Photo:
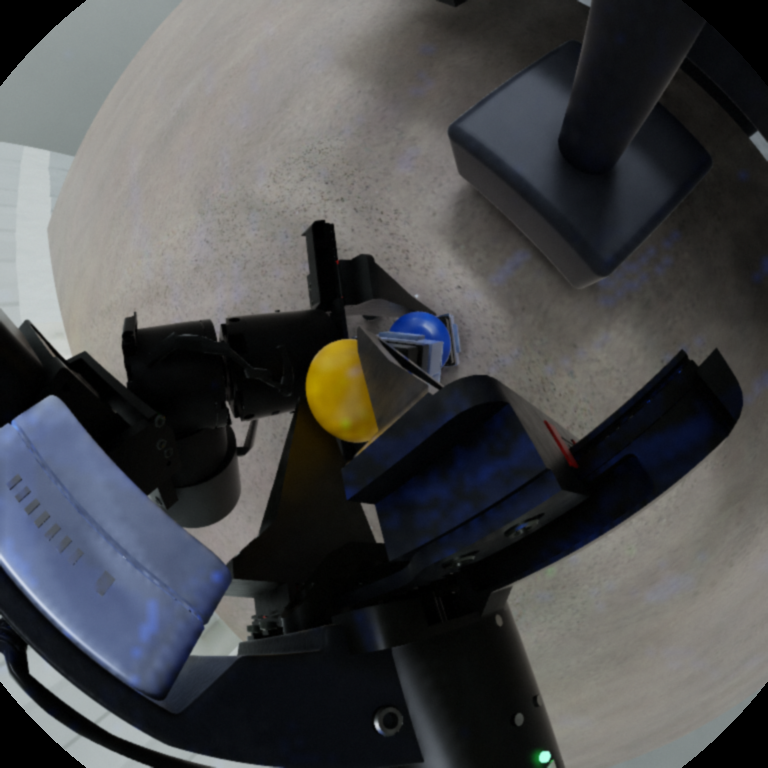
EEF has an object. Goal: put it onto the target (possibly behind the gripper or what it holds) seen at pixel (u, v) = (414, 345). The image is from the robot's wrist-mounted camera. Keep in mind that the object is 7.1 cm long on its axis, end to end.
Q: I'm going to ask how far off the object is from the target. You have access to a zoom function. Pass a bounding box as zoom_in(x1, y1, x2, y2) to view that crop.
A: zoom_in(290, 300, 480, 490)
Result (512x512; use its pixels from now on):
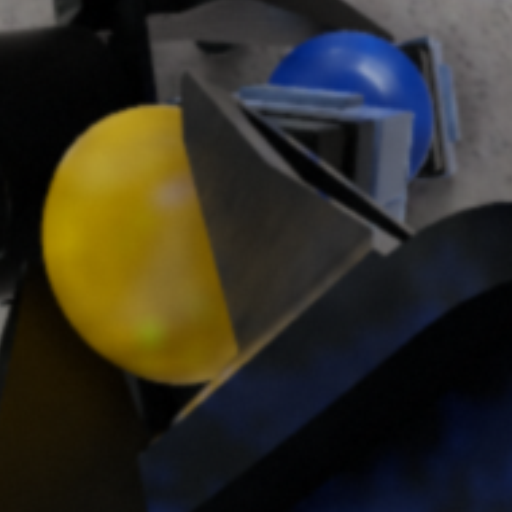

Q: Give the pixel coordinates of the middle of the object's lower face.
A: [315, 189]

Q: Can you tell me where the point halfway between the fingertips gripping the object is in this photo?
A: [134, 190]

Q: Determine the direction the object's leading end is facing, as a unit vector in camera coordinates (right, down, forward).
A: [0.43, -0.18, 0.89]

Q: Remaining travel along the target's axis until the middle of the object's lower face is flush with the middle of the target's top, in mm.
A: Hard to tell when looking along the axis: roughly 0 to 19 mm. A side view would help.

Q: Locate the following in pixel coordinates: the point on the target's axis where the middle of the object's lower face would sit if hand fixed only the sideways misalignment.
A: [319, 126]

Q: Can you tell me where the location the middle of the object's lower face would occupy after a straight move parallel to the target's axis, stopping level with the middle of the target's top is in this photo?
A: [333, 181]

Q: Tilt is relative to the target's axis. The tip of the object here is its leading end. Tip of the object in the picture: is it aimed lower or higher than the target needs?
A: higher

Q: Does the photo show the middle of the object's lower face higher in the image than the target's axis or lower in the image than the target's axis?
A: Lower

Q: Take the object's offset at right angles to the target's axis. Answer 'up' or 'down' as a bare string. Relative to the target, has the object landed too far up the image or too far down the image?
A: down

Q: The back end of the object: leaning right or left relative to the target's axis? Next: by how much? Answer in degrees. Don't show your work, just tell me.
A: 7° left

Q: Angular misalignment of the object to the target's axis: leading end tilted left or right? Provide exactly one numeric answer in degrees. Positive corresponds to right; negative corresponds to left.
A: 7

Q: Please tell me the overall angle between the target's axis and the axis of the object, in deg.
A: 7
